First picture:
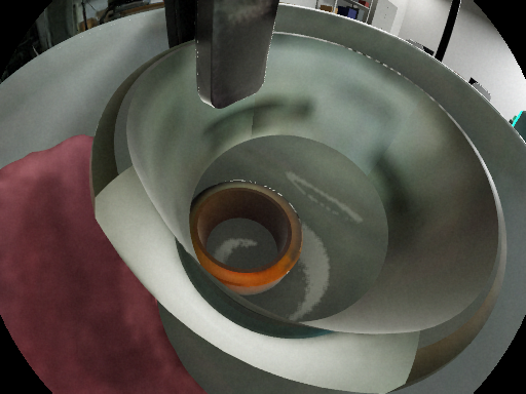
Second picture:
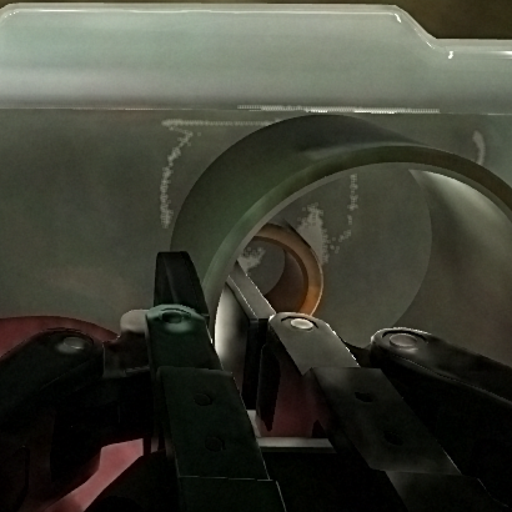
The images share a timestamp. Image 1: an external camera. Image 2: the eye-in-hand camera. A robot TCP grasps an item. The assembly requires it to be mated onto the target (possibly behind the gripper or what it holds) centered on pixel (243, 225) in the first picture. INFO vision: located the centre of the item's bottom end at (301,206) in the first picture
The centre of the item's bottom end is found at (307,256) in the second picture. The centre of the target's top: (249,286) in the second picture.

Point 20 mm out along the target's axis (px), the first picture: (244,192)
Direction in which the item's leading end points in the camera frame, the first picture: [-0.12, 0.54, 0.84]
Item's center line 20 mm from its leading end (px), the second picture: (331,282)
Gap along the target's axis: 1.02 cm
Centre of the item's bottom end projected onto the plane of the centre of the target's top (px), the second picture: (297,245)
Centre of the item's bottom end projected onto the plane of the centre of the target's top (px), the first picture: (294,220)
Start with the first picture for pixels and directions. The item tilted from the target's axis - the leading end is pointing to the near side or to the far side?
Far side
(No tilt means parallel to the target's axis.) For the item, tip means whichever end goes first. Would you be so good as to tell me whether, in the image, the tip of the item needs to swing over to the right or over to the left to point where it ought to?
It needs to swing 2° over to the right.
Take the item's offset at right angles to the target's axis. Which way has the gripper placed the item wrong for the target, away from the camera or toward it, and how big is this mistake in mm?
Away from the camera, 7.7 mm.
